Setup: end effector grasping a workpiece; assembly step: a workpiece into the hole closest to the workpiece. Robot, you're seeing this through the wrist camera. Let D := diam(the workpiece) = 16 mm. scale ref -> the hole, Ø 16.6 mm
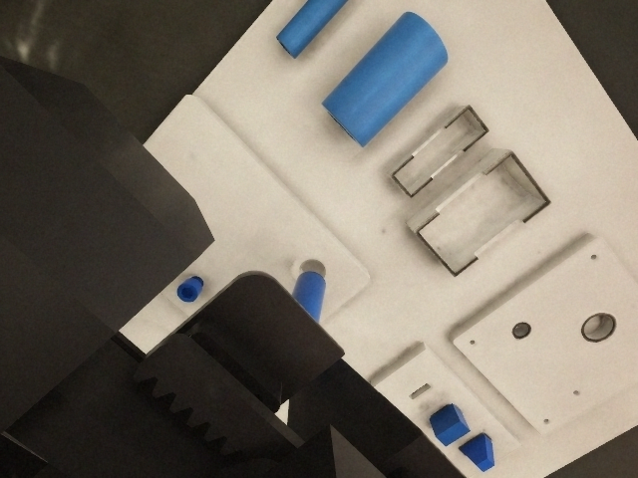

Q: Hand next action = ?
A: Swing the workpiece's rear end 5° to the right and 7° nearer to the camera, pivoting on its leading end. Shift the workpiece 6 mm further from the camera. Then push it straight in.
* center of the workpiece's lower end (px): (311, 284)
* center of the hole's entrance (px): (312, 272)
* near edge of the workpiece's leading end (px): (312, 270)
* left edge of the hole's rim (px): (298, 270)
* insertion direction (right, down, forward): [0.03, -0.30, 0.95]
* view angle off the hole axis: 23°
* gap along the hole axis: 31 mm
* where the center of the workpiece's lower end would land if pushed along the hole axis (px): (313, 262)
